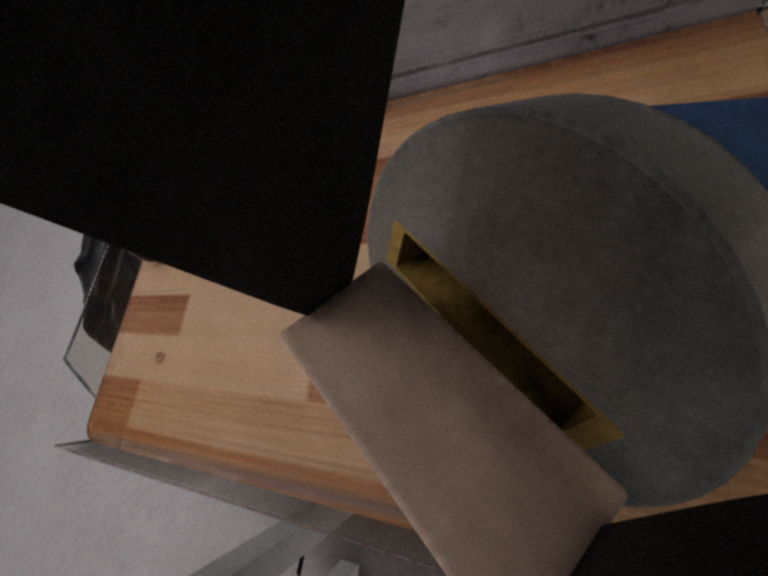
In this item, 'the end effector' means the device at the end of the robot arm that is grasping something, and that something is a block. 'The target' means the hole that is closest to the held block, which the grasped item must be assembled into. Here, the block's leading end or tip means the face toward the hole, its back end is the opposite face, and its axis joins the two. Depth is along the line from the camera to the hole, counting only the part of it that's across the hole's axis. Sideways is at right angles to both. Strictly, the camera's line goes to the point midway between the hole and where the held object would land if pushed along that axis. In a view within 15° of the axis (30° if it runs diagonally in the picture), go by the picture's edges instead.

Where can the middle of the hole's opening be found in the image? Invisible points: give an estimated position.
(472, 322)
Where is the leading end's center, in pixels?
(473, 361)
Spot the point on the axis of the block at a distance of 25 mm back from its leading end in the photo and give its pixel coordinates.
(382, 449)
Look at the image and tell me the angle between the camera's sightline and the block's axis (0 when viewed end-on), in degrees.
70 degrees
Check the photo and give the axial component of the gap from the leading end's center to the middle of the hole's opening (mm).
12 mm
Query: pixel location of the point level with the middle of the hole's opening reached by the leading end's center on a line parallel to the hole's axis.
(507, 335)
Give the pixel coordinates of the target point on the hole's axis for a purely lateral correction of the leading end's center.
(439, 344)
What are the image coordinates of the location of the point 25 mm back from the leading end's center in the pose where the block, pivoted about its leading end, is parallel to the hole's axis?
(377, 434)
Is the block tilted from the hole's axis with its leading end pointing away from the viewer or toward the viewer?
toward
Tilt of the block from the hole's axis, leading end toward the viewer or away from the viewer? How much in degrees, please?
toward, 13 degrees
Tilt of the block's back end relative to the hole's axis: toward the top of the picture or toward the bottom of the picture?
down
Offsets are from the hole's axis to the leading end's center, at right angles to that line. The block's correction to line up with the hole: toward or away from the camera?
Away
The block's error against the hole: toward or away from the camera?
Toward
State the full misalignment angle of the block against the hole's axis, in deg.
15 degrees
